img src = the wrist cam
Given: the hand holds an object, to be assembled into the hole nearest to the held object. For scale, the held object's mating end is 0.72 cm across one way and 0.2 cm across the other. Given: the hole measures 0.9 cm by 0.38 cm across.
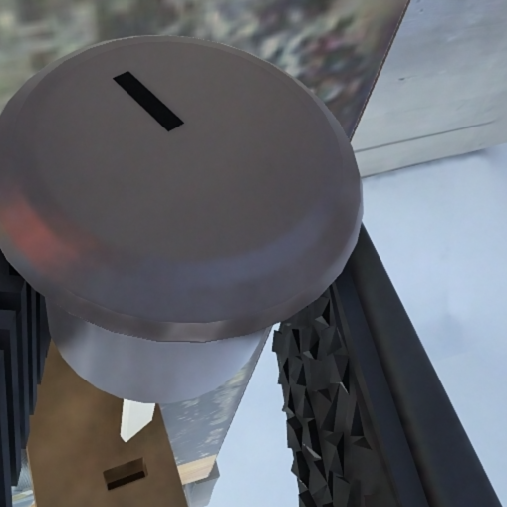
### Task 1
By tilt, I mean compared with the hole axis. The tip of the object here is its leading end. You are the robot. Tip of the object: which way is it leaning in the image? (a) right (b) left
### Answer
b
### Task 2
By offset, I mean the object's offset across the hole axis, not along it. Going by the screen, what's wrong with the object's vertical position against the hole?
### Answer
It's high
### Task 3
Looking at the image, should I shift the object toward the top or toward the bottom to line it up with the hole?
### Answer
Shift it toward the bottom of the image.
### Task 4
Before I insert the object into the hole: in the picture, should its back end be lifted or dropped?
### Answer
Dropped
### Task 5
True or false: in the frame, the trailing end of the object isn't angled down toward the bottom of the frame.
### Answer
True
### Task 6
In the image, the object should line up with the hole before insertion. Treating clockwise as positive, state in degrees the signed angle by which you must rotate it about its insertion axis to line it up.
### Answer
+22°
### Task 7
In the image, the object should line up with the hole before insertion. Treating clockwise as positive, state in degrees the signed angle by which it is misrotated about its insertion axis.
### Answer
-22°
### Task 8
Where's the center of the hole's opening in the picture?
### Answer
(125,473)
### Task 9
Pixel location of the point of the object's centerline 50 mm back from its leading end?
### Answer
(152,325)
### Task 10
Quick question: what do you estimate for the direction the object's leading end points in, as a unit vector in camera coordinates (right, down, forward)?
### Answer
[-0.13, 0.65, 0.75]
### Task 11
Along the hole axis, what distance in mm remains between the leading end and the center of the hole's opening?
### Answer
Can't tell exactly when looking along the axis: probably 0 to 13 mm. A side view would help.
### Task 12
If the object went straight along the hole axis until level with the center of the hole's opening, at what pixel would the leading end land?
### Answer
(136,431)
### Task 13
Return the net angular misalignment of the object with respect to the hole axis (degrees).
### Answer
5°
